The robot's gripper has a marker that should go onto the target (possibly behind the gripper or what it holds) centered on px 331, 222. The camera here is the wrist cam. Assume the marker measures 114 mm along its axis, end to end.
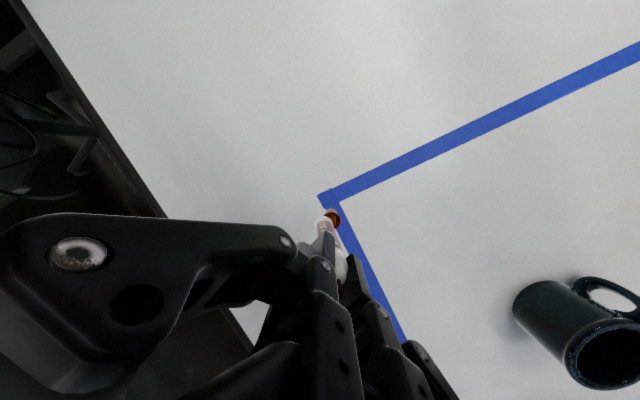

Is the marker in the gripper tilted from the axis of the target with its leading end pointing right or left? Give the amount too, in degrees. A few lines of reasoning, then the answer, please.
Leading end at [323, 225]
10 mm back along its center line: [323, 227]
If it were straight, that would be at [322, 228]
The difference has a component of 0.9 px right
At about 1.09 px/mm, that's 0.9 / 1.09 = 0.8 mm
Its back end leans asin(0.8 / 10) = 5° that way, so its leading end points left
Answer: left, 5 deg
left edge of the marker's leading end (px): [314, 224]
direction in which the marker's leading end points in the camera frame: [-0.04, -0.14, 0.99]

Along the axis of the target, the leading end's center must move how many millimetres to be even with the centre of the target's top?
Hard to tell at this size: roughly 0 to 14 mm. A closer look would settle it.
